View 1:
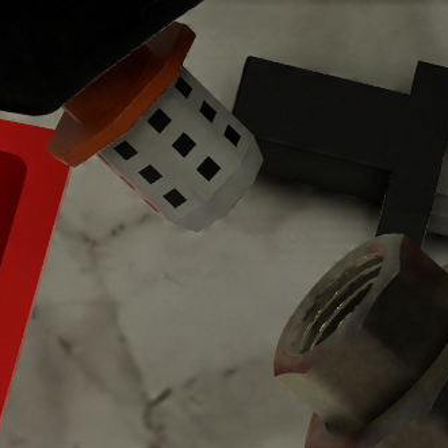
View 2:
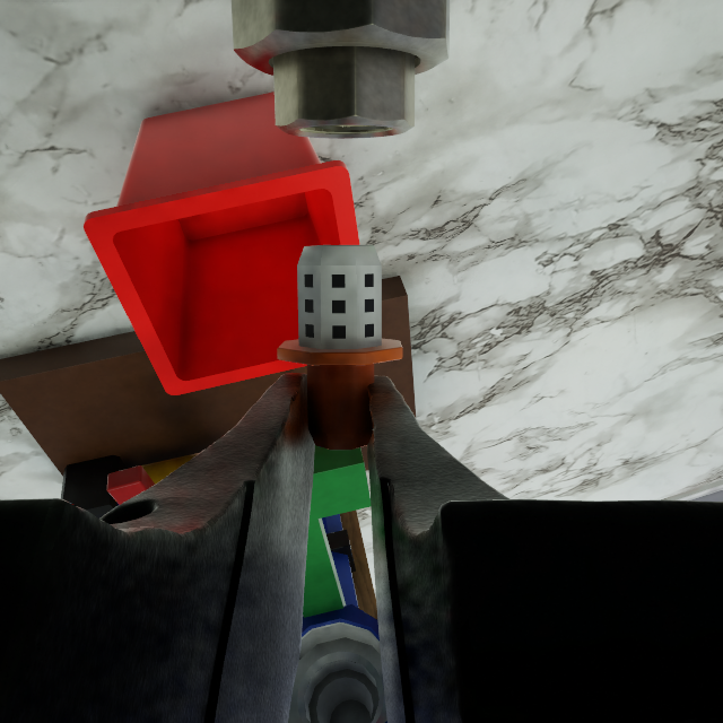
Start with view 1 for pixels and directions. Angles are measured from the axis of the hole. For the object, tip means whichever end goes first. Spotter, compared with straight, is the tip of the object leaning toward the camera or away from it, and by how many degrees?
Away from the camera, 2°

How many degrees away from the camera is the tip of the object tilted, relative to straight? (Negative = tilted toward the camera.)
2°

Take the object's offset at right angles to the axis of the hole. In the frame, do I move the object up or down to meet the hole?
down

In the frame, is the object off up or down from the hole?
up

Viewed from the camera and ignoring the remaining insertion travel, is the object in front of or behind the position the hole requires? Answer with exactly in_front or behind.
behind

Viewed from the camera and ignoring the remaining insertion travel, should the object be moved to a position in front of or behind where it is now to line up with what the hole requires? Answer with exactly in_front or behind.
in_front

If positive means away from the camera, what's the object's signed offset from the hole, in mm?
+1.2 mm

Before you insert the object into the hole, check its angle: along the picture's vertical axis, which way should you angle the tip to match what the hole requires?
Up

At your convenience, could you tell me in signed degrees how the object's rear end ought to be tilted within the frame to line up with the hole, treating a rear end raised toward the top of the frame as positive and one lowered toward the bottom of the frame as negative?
-3°

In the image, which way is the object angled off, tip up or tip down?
Tip down
